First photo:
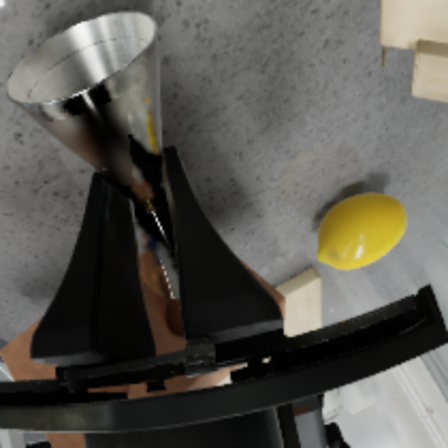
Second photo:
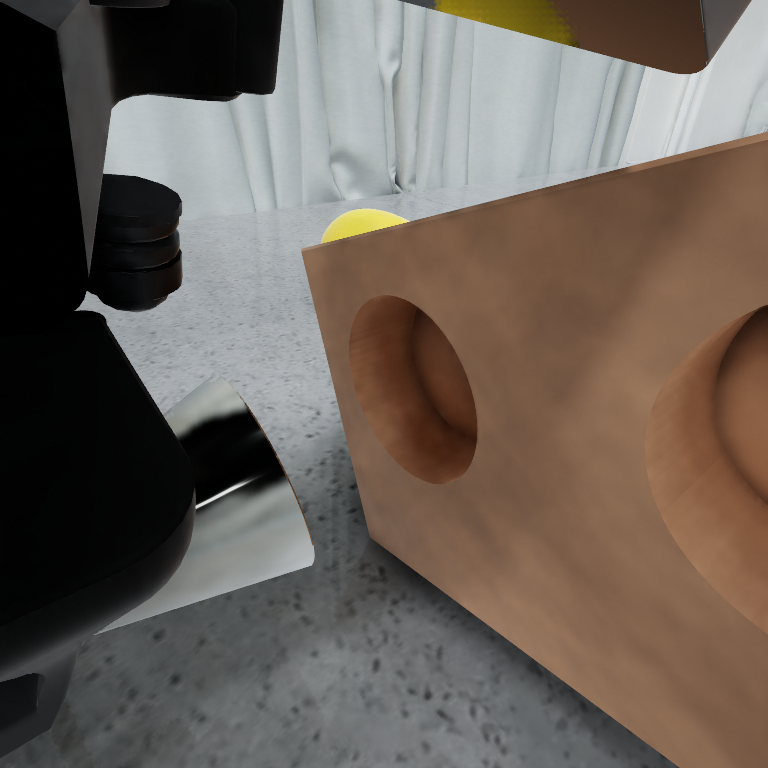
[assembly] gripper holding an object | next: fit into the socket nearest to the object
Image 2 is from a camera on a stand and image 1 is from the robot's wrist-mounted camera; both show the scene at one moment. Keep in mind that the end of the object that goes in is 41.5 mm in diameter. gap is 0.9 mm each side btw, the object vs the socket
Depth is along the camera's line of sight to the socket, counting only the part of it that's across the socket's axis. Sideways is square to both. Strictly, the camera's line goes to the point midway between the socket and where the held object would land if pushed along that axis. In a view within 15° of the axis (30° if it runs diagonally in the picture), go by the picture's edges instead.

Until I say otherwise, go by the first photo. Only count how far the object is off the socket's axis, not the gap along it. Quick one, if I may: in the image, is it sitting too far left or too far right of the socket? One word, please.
right
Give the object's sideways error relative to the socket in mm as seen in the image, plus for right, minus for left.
+5.1 mm
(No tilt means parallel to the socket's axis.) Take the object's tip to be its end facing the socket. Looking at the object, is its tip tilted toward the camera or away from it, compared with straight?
toward
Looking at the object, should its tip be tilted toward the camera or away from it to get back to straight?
away
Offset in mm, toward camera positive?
-7.2 mm
